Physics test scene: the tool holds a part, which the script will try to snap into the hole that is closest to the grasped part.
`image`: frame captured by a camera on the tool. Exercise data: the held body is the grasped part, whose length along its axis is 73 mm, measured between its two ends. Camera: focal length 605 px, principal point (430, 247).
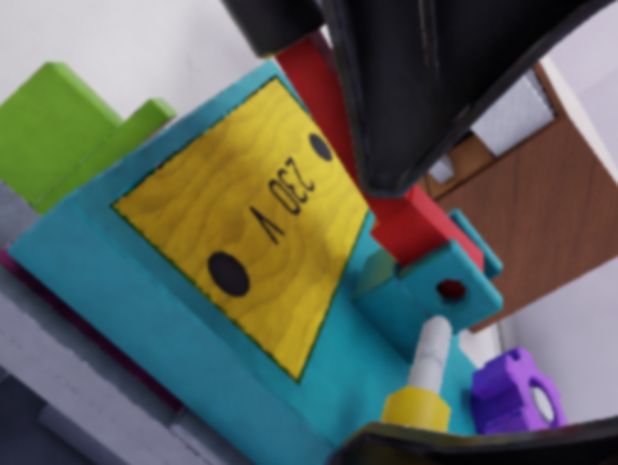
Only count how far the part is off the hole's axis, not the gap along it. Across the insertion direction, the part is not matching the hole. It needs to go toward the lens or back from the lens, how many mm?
Back from the lens, 3.2 mm.
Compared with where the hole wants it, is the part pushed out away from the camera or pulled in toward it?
Pulled in
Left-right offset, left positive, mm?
2.2 mm
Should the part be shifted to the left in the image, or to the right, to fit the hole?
It should be shifted to the right.
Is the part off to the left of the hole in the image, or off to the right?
It's off to the left.
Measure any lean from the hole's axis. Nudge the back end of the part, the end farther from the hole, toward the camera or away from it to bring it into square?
Toward the camera
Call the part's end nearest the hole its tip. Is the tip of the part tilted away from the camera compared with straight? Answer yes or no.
no
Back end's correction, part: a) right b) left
a
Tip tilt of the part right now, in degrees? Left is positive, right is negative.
-3°
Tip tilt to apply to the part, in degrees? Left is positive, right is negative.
+3°
